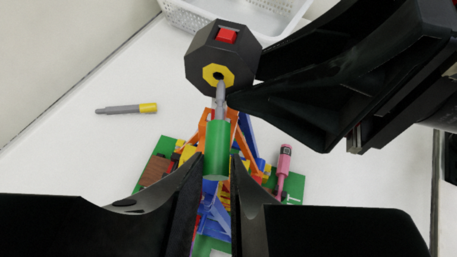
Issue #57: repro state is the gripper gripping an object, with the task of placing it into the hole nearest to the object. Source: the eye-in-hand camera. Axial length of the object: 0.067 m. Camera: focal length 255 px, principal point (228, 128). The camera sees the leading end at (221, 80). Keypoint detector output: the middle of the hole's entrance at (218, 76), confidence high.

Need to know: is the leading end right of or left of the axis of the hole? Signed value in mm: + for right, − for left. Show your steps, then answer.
Leading end at (221, 80), hole at (218, 76)
Gap along the axis ≈ 1.4 mm
Pushed straight in, it lands at (221, 79)
Its miss has a component of 4.3 px right
Scale that way ≈ 1.47 px/mm
Offset = 4.3 / 1.47 = 2.9 mm
=> 2.9
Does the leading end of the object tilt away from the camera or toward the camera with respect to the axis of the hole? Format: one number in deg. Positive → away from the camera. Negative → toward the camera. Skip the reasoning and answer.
-6
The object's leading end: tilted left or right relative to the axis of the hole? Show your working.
Leading end at (221, 80)
50 mm back along its center line: (217, 149)
If it were straight, that would be at (199, 142)
The difference has a component of 20.3 px right
At about 1.7 px/mm, that's 20.3 / 1.7 = 11.9 mm
Its back end leans asin(11.9 / 50) = 14° that way, so its leading end points left
=> left
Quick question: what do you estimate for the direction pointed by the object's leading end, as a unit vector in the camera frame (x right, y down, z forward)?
[0.04, -0.91, 0.41]
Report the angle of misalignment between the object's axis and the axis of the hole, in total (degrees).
15
